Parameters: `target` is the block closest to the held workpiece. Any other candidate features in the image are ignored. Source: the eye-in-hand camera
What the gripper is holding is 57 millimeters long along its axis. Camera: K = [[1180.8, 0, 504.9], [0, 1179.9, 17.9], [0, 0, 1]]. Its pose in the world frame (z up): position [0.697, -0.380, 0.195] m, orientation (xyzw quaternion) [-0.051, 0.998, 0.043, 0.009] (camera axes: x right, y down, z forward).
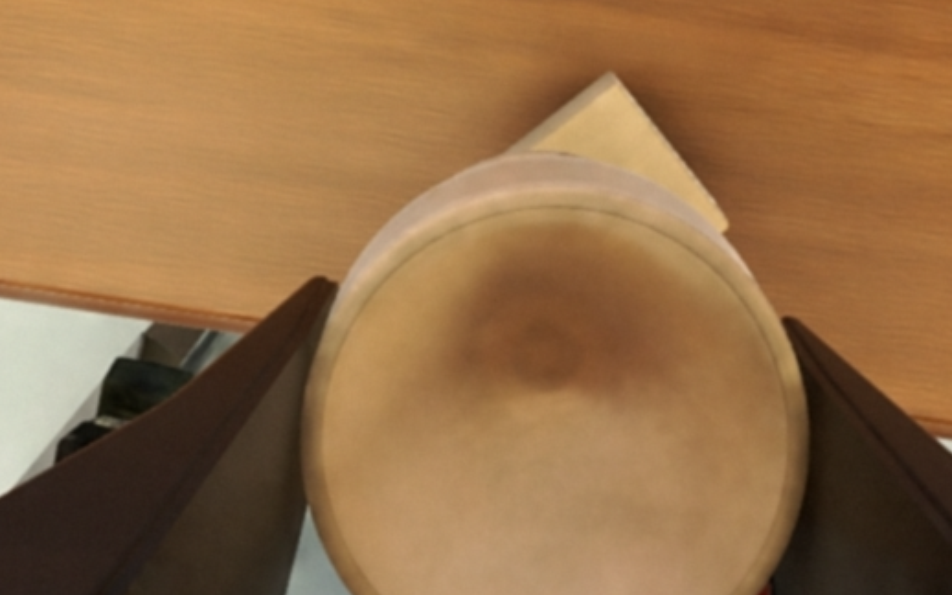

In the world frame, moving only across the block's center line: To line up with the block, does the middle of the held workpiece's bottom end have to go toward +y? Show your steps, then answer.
Move to the right ≈ 10.3 mm, along [-0.98, -0.22, 0.00]
Move away from the viewer ≈ -6.3 mm, along [-0.22, 0.98, 0.00]
y: 10.3 × -0.22 + -6.3 × 0.98 = -8.4 mm
So: No

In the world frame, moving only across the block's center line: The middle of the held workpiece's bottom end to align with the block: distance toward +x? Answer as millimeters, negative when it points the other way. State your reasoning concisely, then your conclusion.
Move to the right ≈ 10.3 mm, along [-0.98, -0.22, 0.00]
Move away from the viewer ≈ -6.3 mm, along [-0.22, 0.98, 0.00]
x: 10.3 × -0.98 + -6.3 × -0.22 = -8.7 mm
So: -8.7

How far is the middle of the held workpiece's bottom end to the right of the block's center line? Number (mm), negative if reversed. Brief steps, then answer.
Leading end at [538, 298], block at [599, 212]
Gap along the axis ≈ 18.3 mm
Pushed straight on, it lands at [537, 259]
Its miss has a component of 66.8 px to the left
Scale that way ≈ 6.51 px/mm
Offset = 66.8 / 6.51 = 10.3 mm
So: -10.3

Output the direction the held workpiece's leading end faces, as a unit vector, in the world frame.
[0.01, 0.09, -1.00]

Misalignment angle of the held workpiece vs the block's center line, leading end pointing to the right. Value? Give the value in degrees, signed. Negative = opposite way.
-2

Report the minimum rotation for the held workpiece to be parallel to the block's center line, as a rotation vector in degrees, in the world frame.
[-5, 1, 0]

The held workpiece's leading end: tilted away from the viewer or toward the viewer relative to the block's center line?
Away

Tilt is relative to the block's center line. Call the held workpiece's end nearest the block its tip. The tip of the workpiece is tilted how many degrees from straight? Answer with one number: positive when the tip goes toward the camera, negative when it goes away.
-5°

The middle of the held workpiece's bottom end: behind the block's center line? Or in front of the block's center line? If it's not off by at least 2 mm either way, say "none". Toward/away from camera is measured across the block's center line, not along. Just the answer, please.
Behind

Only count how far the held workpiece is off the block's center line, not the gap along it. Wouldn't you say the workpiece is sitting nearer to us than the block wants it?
No

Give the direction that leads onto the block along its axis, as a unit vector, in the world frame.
[0.00, 0.00, -1.00]
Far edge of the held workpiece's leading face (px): [556, 446]
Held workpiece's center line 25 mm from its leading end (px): [543, 347]
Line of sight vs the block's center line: 15°
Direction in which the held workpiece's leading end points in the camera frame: [0.00, 0.00, 1.00]
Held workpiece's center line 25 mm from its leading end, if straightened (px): [539, 366]
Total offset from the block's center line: 12.0 mm
